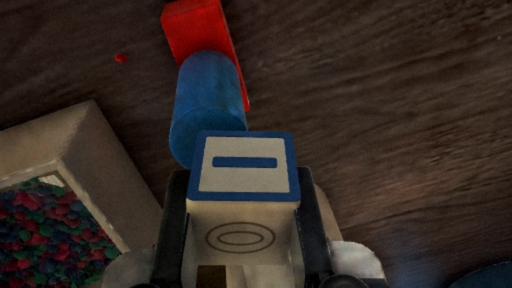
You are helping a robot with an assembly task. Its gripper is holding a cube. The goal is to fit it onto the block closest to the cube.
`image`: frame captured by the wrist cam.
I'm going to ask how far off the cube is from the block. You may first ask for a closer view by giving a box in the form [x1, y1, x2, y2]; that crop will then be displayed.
[130, 38, 380, 288]
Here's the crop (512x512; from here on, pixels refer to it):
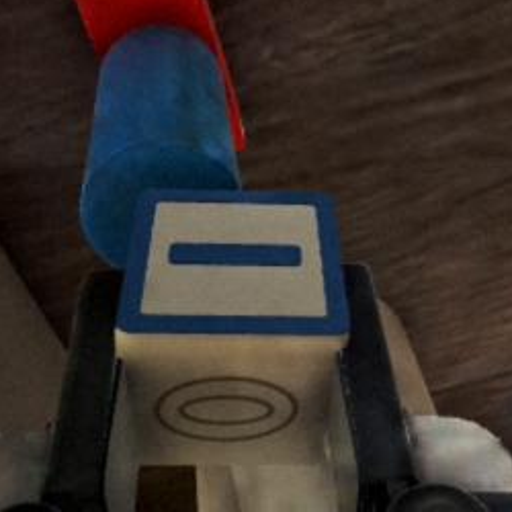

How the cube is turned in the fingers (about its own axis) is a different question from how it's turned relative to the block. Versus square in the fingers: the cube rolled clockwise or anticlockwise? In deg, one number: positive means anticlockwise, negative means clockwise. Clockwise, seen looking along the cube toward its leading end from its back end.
-5

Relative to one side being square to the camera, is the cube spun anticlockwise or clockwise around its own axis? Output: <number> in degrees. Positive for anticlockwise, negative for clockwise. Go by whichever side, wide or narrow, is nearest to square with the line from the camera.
-4

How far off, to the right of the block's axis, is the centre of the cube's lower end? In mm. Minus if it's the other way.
11

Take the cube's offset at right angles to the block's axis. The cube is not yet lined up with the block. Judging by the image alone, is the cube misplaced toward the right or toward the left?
Toward the right

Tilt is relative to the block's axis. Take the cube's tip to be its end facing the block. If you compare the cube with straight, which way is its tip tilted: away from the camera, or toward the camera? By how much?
Toward the camera, 7 degrees

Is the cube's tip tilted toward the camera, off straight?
Yes.

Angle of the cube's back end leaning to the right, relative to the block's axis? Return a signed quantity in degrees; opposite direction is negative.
-4

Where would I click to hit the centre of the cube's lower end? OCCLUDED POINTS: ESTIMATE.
(230, 262)

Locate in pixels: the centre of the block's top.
(163, 216)

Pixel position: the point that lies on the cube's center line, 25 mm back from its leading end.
(232, 384)

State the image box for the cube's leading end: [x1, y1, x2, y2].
[139, 184, 332, 328]

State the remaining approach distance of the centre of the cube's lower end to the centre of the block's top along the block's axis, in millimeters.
15 mm

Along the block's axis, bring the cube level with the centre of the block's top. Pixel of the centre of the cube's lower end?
(223, 212)

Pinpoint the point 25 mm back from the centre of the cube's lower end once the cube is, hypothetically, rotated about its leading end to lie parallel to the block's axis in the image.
(244, 369)

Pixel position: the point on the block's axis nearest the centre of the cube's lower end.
(163, 267)
